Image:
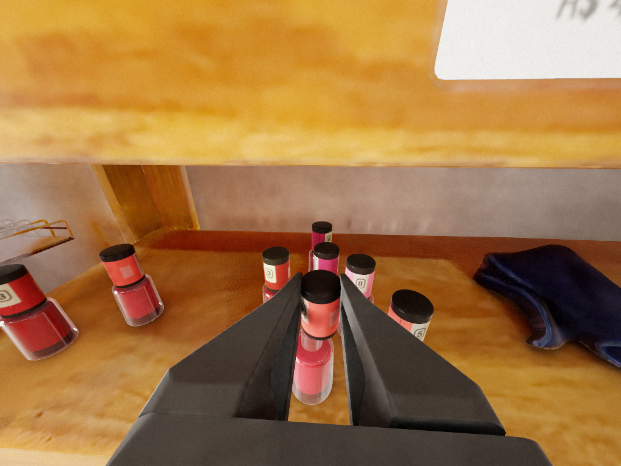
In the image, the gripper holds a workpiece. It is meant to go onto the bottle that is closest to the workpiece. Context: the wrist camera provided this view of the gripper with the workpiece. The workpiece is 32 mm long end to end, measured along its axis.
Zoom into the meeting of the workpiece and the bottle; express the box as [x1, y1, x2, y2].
[260, 260, 360, 360]
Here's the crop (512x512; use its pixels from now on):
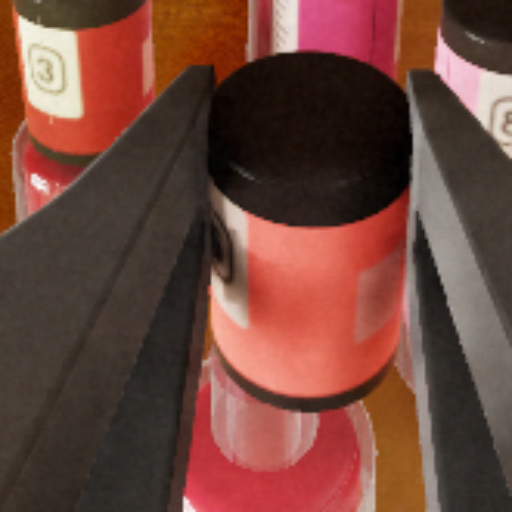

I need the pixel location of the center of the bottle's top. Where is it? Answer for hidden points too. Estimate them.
[264, 355]

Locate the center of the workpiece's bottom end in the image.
[305, 328]

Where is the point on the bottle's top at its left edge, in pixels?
[209, 353]

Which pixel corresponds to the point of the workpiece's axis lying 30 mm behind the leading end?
[310, 122]

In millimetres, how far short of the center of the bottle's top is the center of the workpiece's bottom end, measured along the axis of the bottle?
5 mm

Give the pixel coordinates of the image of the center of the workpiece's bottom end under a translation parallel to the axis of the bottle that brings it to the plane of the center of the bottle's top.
[304, 359]

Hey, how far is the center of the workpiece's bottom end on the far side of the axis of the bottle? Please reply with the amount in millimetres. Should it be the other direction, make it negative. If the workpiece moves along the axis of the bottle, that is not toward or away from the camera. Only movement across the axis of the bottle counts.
0

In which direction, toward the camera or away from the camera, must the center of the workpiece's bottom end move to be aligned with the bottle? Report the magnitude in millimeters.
0 mm

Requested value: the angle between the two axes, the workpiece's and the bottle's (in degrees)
1 degree
